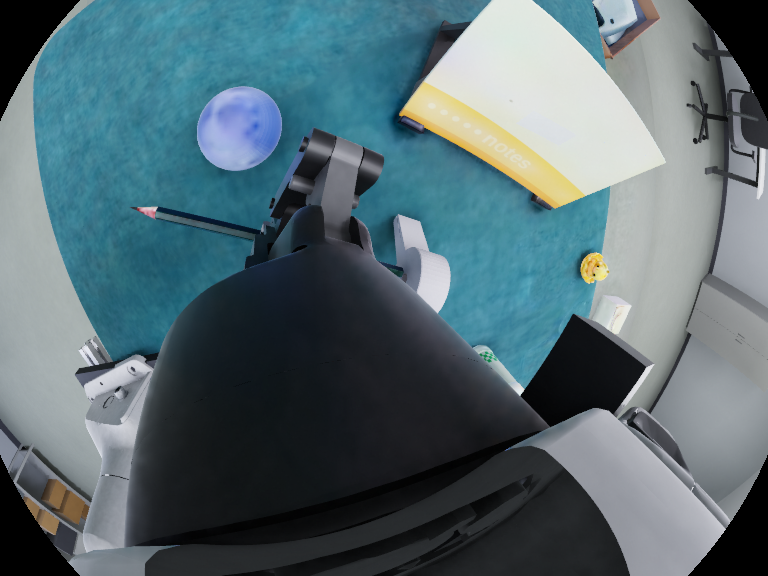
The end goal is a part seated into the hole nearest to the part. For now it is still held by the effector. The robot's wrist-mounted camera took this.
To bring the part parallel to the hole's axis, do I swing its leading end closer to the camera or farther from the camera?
closer

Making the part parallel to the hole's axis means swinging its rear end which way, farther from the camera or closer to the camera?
farther

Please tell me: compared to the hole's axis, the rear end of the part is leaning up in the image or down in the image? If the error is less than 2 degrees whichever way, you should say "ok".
ok

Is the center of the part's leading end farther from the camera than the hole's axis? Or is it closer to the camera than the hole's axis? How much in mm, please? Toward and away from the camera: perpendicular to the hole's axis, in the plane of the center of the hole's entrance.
3 mm farther

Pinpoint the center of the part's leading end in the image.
[400, 272]

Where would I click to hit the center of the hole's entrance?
[404, 280]

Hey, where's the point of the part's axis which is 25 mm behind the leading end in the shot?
[372, 265]

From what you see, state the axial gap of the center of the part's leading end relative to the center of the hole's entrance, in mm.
3

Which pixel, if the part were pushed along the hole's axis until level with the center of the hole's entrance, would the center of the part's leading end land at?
[404, 273]

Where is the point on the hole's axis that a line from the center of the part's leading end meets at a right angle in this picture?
[400, 279]
